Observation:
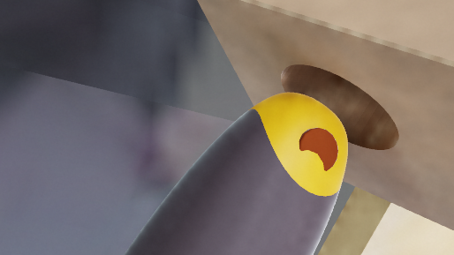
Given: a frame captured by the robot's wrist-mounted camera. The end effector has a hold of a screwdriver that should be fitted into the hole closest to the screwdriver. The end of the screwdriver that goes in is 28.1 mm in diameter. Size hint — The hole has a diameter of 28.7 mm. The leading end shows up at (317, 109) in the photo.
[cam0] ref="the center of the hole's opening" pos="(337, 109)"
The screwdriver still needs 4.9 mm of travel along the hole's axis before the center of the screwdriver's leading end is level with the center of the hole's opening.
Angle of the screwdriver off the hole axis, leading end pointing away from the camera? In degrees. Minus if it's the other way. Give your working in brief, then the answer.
If it were straight, the screwdriver would be seen about 68° from end-on
It's seen about 68° from end-on
Its back end leans 68 - 68 = 0°
Final answer: 0
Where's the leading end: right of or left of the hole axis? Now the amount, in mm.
Left, 3.5 mm
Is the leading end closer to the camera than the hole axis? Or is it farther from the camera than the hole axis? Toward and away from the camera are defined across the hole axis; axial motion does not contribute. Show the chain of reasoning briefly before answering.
Leading end at (317, 109), hole at (337, 109)
Gap along the axis ≈ 4.9 mm
Pushed straight in, it lands at (329, 91)
Its miss has a component of 10.2 px closer to the camera
Scale that way ≈ 1.92 px/mm
Offset = 10.2 / 1.92 = 5.3 mm
Final answer: Closer
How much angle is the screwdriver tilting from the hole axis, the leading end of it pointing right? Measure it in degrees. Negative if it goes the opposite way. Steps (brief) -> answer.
Leading end at (317, 109)
30 mm back along its center line: (236, 232)
If it were straight, that would be at (236, 231)
The difference has a component of 0.2 px left
At about 5.28 px/mm, that's 0.2 / 5.28 = 0.0 mm
Its back end leans asin(0.0 / 30) = 0° that way
Final answer: 0
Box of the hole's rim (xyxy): [281, 64, 398, 149]
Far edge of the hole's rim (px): (323, 129)
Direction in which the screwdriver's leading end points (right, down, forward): [0.54, -0.78, 0.32]
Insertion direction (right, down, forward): [0.54, -0.77, 0.33]
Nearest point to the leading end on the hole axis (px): (326, 126)
